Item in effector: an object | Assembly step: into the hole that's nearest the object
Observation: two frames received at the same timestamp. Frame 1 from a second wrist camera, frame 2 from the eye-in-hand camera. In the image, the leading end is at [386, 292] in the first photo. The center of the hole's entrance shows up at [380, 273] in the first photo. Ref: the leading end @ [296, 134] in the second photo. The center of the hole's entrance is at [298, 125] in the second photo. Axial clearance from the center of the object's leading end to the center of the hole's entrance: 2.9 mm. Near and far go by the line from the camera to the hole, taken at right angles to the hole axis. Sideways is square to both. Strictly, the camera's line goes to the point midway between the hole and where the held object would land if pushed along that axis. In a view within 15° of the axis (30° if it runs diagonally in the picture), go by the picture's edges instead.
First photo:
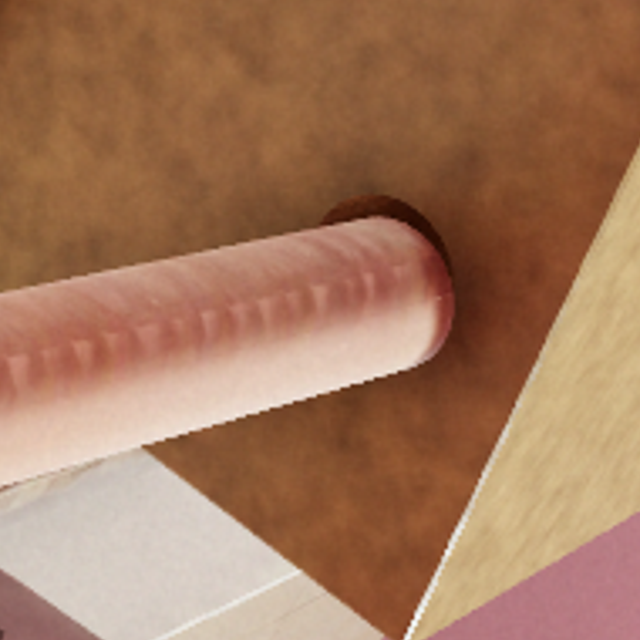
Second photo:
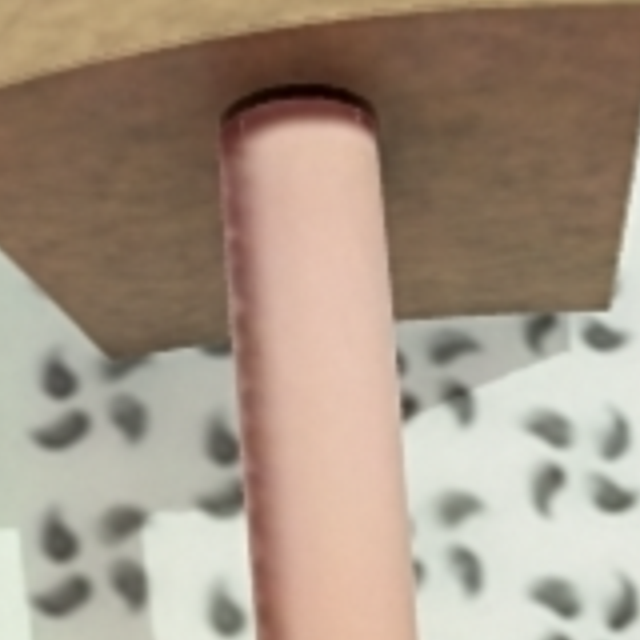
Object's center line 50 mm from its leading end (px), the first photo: [57, 373]
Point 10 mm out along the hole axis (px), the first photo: [329, 290]
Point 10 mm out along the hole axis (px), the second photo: [302, 201]
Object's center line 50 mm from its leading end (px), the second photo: [332, 589]
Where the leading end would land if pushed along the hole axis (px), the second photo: [295, 113]
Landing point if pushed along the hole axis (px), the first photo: [400, 287]

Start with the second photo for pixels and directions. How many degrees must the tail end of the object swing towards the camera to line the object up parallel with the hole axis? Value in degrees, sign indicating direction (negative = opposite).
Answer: +5

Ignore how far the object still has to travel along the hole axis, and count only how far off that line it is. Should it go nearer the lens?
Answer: No

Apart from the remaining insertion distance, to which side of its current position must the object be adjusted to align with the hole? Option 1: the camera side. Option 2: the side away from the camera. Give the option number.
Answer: 2

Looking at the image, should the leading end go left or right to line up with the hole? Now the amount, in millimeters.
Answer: 0 mm

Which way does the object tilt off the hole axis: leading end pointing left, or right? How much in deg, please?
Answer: Left, 1°

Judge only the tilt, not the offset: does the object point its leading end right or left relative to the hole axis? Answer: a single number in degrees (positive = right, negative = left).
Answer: -1

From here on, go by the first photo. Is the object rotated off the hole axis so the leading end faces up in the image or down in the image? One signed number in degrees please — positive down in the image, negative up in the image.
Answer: +3

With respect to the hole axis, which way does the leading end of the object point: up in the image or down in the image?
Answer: Down
